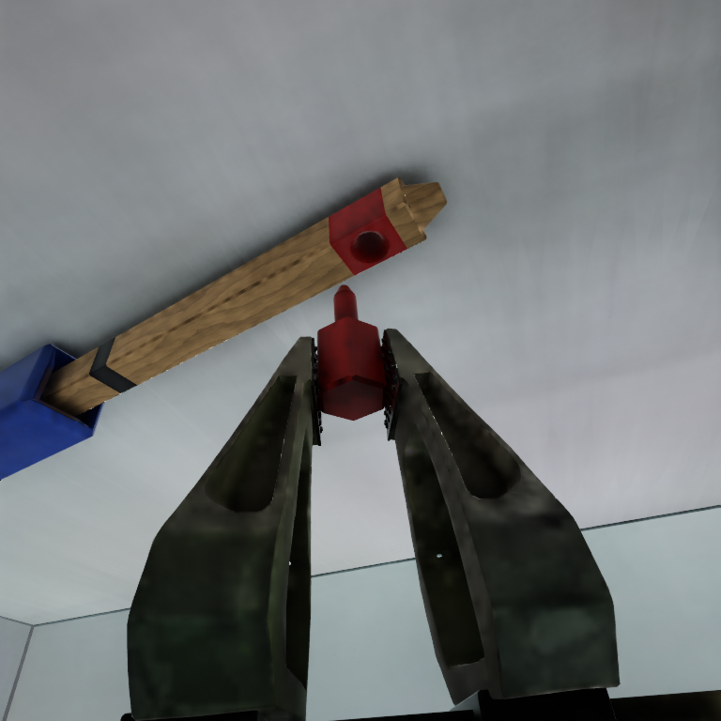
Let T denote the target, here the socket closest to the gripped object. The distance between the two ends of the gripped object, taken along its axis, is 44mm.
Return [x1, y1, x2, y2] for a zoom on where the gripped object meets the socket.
[250, 160, 440, 350]
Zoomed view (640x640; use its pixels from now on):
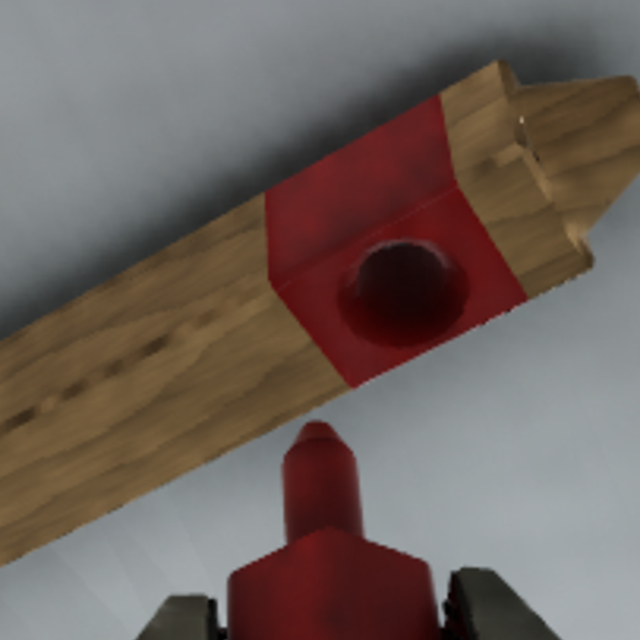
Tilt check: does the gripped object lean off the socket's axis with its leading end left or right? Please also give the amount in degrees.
0°
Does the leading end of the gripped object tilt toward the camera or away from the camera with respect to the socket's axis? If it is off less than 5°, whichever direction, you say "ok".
ok
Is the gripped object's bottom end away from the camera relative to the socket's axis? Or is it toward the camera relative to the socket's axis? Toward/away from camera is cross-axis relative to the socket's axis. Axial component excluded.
away
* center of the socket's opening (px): [402, 294]
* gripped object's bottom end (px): [316, 431]
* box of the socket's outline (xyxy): [342, 242, 462, 342]
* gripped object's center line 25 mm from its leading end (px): [332, 628]
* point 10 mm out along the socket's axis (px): [411, 360]
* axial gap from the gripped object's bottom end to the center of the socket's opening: 11.9 mm
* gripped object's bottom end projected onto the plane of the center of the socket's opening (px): [310, 351]
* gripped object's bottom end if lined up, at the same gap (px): [413, 374]
